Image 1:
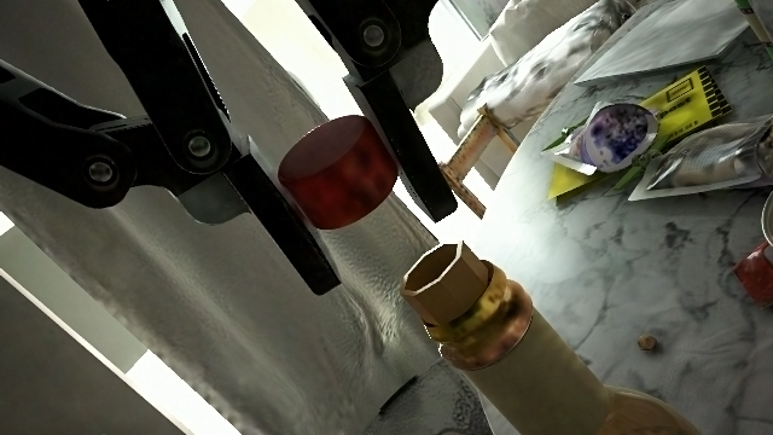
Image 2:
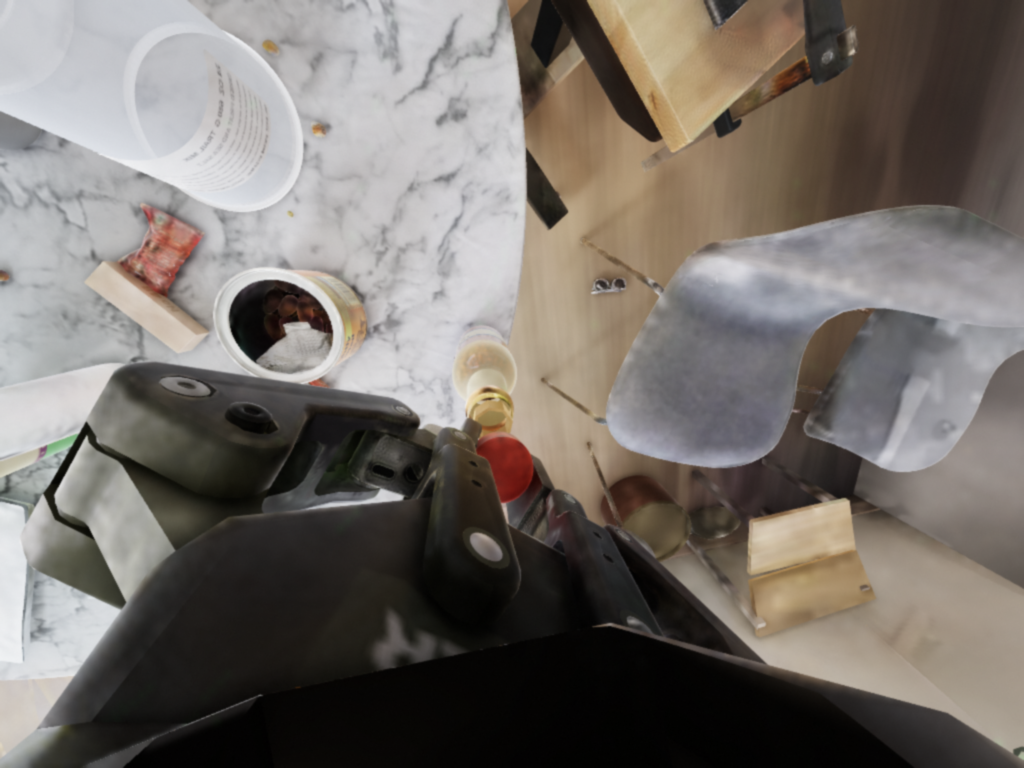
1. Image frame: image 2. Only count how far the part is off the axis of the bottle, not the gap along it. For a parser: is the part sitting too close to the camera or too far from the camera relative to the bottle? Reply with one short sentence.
It is too far from the camera.

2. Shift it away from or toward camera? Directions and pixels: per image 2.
Toward

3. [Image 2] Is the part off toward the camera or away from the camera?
away from the camera

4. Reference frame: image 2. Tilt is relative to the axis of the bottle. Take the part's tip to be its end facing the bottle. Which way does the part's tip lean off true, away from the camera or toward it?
Away

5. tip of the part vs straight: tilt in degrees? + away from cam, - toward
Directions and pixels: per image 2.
+18°

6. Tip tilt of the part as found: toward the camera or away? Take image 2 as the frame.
As found, the tip is tilted 18° away from the camera.

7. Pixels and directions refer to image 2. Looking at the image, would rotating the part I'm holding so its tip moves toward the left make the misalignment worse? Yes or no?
Yes

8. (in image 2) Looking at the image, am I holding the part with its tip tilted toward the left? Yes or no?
Yes

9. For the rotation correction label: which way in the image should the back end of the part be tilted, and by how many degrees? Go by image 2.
Left, 5°
